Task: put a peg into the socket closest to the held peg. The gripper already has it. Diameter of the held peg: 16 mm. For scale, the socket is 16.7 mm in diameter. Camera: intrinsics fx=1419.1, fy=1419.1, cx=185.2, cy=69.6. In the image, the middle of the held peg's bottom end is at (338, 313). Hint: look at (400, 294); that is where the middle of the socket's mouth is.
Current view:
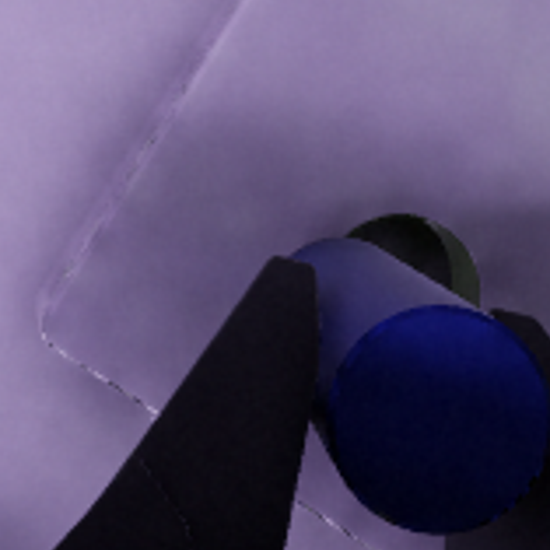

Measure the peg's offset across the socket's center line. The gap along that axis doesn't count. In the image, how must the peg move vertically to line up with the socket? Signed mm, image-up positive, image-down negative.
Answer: +1.7 mm
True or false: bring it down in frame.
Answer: False
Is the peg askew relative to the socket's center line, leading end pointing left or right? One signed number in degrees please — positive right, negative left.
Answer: -1
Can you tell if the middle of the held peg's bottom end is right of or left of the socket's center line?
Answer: left
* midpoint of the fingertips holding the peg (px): (368, 326)
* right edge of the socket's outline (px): (480, 294)
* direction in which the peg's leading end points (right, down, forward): [-0.04, 0.02, 1.00]
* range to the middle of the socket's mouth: 15.3 cm
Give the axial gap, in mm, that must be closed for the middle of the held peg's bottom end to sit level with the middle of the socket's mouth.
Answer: Hard to tell when looking along the axis: about 0 to 11 mm. A side view would settle it.
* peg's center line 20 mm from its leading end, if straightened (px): (369, 347)
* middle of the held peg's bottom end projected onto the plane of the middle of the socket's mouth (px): (336, 311)
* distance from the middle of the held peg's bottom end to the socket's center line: 7.0 mm
